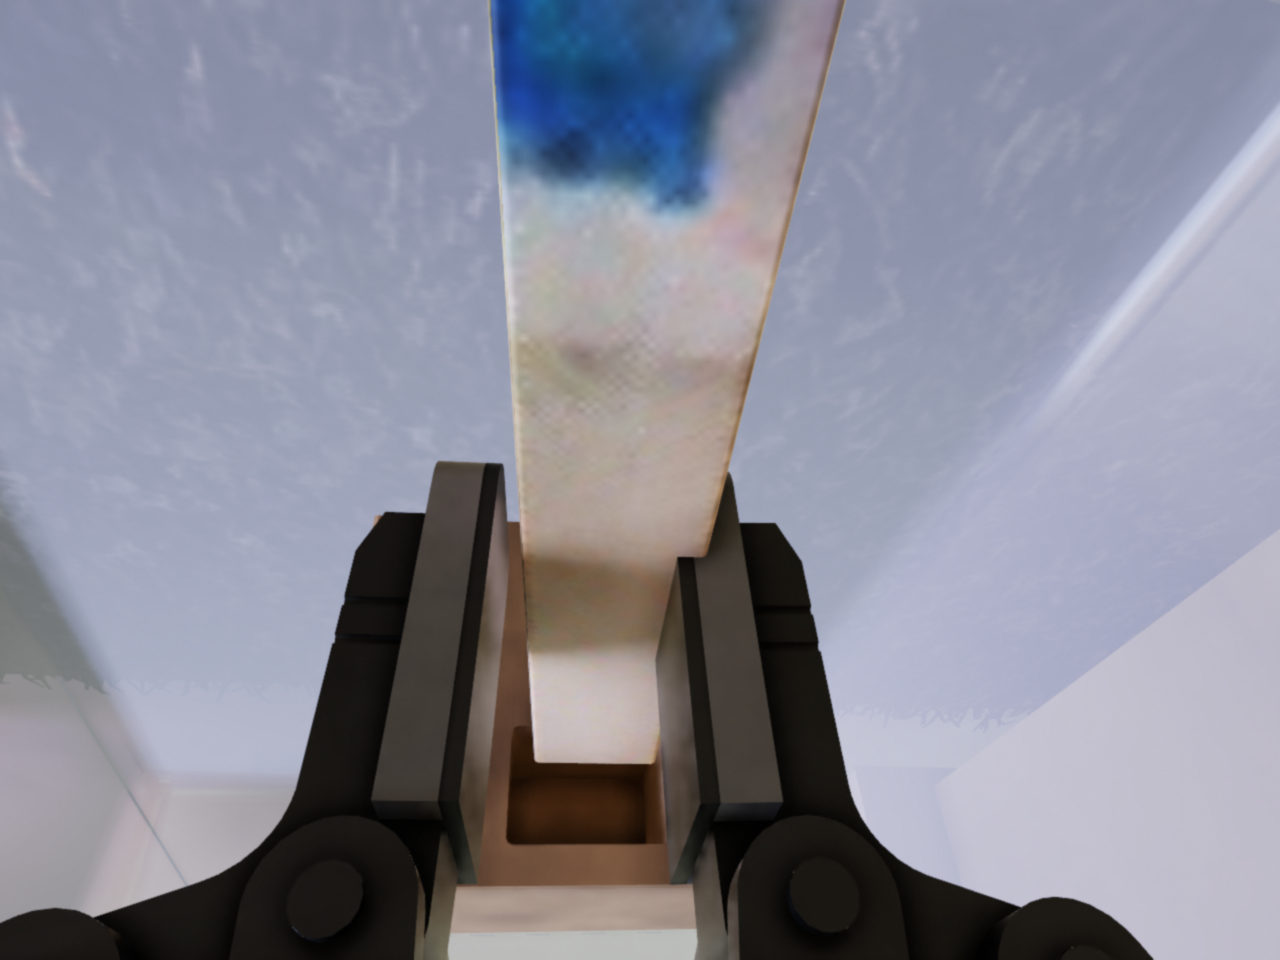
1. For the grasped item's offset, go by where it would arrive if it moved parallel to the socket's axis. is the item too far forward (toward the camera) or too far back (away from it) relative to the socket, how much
too far back, 8.0 mm

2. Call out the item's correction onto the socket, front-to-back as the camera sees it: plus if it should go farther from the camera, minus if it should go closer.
-8.0 mm

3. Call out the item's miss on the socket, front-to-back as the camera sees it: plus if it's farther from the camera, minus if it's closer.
+8.0 mm

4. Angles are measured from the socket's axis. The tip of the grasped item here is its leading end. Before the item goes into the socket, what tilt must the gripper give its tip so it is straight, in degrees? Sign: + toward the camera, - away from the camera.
+2°

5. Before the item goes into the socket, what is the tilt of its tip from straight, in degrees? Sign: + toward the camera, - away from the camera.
-2°

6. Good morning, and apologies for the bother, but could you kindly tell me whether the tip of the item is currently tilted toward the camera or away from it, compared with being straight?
Away

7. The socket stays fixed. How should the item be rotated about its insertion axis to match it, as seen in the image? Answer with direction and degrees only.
counterclockwise 2 degrees

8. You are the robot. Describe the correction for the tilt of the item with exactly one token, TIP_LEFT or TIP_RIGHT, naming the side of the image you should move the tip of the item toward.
TIP_LEFT

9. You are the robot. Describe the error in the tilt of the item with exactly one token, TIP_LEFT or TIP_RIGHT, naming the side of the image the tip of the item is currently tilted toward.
TIP_RIGHT

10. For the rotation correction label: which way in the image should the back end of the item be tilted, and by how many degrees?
Right, 3°
